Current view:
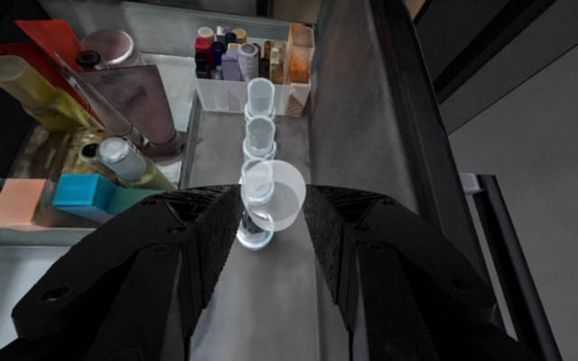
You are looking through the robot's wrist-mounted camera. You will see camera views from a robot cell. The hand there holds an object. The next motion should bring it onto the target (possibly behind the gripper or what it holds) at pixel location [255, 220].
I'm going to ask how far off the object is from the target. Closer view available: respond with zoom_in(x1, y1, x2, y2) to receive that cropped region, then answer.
zoom_in(220, 150, 330, 260)
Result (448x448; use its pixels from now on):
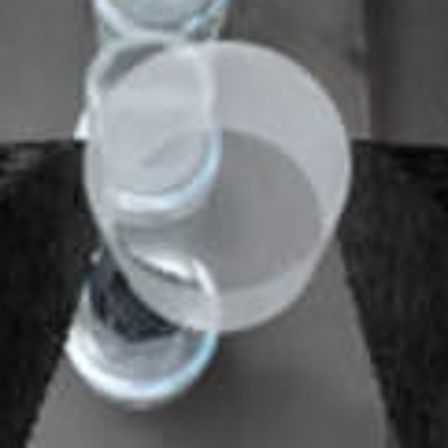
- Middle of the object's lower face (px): [219, 227]
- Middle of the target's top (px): [143, 286]
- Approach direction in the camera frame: [-0.14, 0.36, 0.92]
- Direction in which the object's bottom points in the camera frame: [-0.06, 0.34, 0.94]

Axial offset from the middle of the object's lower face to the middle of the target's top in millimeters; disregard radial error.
Unclear from nearly end-on: roughly 63 to 86 mm. A look from the side would settle it.
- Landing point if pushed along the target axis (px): [191, 315]

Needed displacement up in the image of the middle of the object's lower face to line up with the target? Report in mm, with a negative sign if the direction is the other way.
6.3

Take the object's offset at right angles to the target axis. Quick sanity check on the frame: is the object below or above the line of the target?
Below

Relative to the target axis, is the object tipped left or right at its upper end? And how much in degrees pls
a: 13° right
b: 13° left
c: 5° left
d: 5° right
c

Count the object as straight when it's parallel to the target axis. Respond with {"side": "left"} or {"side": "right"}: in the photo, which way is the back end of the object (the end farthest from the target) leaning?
{"side": "left"}

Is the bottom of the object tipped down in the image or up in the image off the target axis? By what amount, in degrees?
Up, 2°
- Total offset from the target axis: 12.8 mm
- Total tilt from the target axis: 5°
